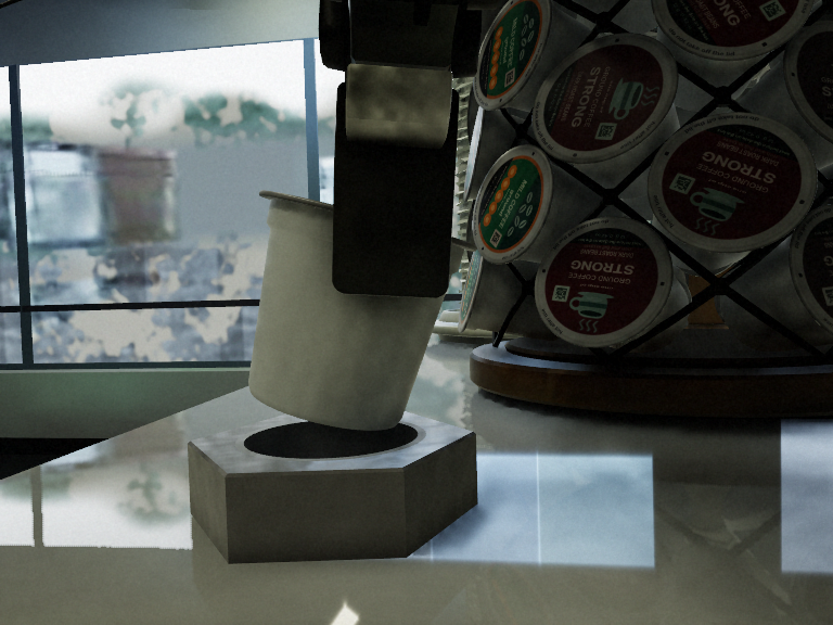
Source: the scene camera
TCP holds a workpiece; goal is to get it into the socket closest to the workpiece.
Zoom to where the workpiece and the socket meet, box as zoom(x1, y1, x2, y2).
zoom(130, 230, 430, 530)
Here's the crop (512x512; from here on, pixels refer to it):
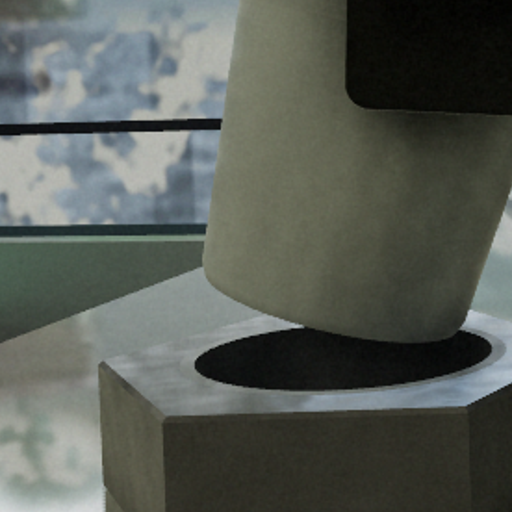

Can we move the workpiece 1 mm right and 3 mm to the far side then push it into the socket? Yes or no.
No. That move goes the wrong way. Swing the workpiece's top 15 degrees left and 5 degrees to the far side, pivoting on its lower end. Shift the workpiece 1 mm right and 3 mm to the near side. Then slide it straight in.
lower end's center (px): (333, 299)
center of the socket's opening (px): (345, 352)
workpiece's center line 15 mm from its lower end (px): (358, 194)
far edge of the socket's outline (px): (343, 323)
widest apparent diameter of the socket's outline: 298 px
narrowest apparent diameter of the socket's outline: 66 px
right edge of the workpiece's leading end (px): (460, 326)
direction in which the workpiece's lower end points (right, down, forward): [-0.25, 0.97, 0.08]
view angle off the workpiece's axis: 76 degrees
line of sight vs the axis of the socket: 77 degrees
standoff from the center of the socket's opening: 7 mm
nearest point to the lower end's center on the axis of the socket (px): (343, 303)
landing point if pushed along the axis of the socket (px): (334, 347)
